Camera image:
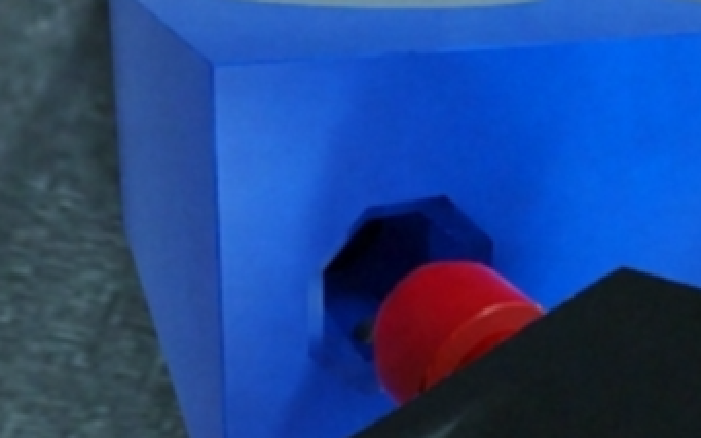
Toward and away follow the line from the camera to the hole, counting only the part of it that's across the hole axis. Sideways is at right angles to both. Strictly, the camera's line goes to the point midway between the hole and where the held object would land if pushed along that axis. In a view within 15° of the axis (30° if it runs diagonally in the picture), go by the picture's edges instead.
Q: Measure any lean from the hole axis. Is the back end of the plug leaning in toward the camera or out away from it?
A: away
